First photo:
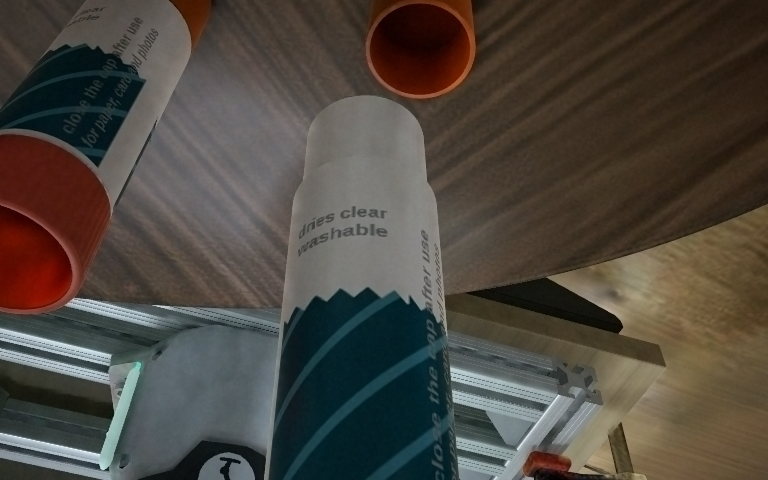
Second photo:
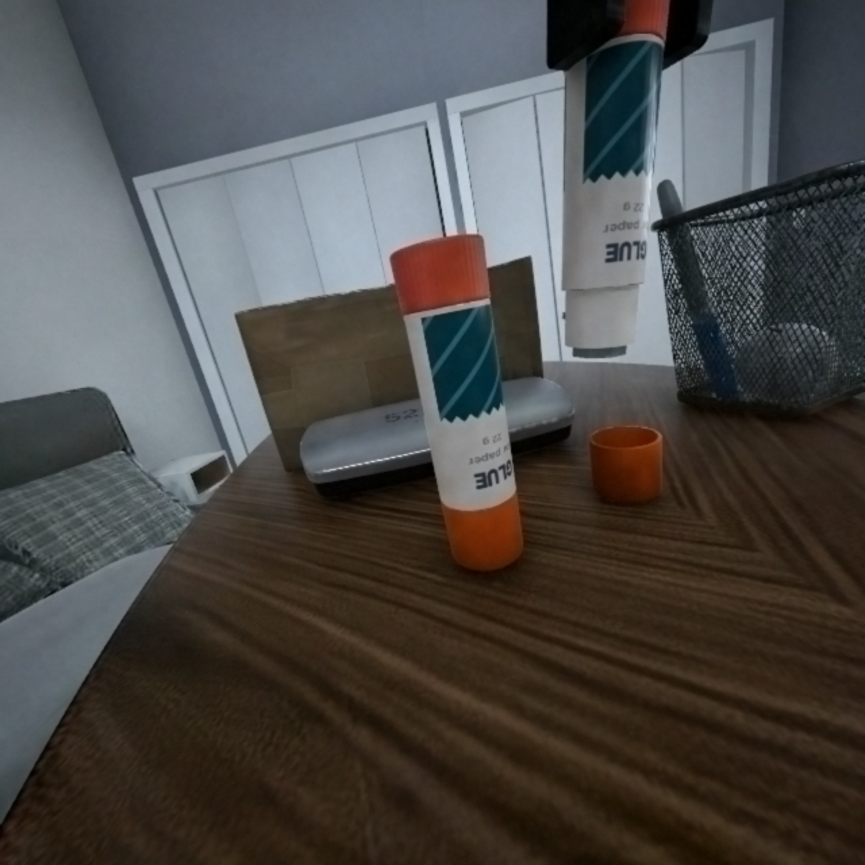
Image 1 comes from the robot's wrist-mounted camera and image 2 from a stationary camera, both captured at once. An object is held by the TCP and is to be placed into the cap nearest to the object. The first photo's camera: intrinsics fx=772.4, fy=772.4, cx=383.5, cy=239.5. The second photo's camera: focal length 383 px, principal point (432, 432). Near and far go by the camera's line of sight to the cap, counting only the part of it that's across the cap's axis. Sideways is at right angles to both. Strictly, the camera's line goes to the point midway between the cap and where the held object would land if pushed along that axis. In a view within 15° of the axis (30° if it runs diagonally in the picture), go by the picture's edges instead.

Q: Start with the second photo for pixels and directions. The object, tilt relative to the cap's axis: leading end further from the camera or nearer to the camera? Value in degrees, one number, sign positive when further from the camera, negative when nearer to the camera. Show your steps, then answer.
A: If it were straight, the object would be seen about 81° from end-on
It's seen about 80° from end-on
Its rear end leans 81 - 80 = 1° nearer to the camera, so its leading end points further from the camera
Final answer: 1
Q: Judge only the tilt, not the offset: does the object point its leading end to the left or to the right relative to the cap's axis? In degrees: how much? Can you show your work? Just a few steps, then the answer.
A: Leading end at (598, 353)
50 mm back along its center line: (605, 198)
If it were straight, that would be at (588, 202)
The difference has a component of 17.2 px to the right
At about 3.46 px/mm, that's 17.2 / 3.46 = 5.0 mm
Its rear end leans asin(5.0 / 50) = 6° that way, so its leading end points to the left
Final answer: Left, 6°
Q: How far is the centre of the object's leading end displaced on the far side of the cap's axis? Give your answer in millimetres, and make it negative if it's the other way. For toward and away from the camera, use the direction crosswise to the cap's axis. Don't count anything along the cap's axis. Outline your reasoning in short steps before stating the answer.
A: The second photo: leading end at (598, 353), cap at (623, 436)
The first photo: leading end at (365, 131), cap at (419, 50)
Let g be the gap along the axis, d the offset away from the second photo's camera, and s the offset to the right in the second photo
s ≈ -7.4 mm
In the second photo it looks 30.7 mm out along the axis: 0.94 g + 0.35 d + 0.01 s = 30.7
In the first photo it looks 16.1 mm out along the axis: 0.47 g - 0.59 d + 0.66 s = 16.1
Solving: g = 35.5 mm, d = -7.3 mm
Final answer: -7.3
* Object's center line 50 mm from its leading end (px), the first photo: (363, 328)
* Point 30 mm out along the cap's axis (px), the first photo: (417, 119)
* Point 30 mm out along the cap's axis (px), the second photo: (620, 362)
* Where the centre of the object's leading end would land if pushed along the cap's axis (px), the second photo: (603, 443)
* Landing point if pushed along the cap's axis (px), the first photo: (376, 47)
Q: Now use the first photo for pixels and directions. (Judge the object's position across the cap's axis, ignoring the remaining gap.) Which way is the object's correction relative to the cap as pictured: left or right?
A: Right
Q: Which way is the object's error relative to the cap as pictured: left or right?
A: Left
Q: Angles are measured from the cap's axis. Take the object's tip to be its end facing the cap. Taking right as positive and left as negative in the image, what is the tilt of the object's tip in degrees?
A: -4°
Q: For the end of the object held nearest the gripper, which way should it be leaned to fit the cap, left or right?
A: left
